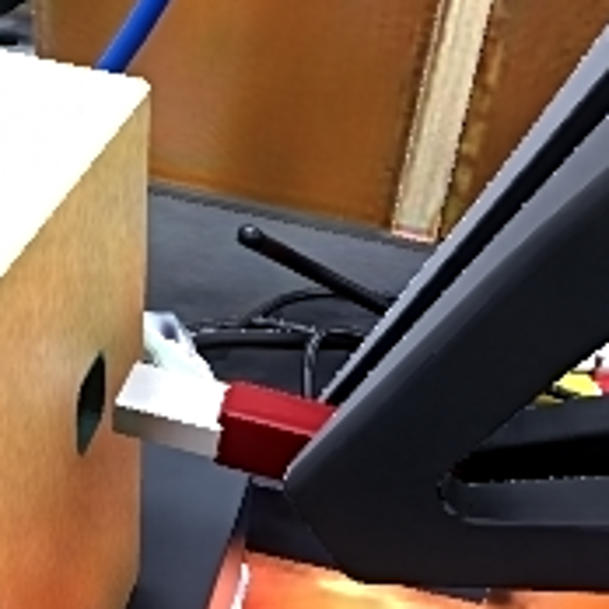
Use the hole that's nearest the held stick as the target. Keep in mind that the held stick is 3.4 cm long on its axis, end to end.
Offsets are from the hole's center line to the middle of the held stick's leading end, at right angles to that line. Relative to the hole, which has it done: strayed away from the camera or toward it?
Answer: away
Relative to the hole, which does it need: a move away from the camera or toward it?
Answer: toward
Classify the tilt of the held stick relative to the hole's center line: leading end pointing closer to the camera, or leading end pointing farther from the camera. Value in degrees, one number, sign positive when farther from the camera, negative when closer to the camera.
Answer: -2
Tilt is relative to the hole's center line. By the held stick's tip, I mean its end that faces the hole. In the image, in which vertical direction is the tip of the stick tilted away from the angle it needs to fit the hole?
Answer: Up
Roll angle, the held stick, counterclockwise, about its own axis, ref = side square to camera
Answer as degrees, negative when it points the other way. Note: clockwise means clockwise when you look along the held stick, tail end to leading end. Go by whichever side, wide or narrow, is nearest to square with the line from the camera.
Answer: 35
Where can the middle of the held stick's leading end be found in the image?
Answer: (123, 395)
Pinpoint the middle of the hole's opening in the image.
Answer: (91, 403)
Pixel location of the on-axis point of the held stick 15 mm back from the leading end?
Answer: (270, 434)
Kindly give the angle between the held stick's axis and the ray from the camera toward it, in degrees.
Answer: 79°
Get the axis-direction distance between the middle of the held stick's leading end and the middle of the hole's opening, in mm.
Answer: 2 mm
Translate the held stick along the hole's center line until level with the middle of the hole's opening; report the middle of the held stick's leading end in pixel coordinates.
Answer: (98, 390)
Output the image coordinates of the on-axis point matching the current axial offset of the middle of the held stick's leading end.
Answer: (116, 408)
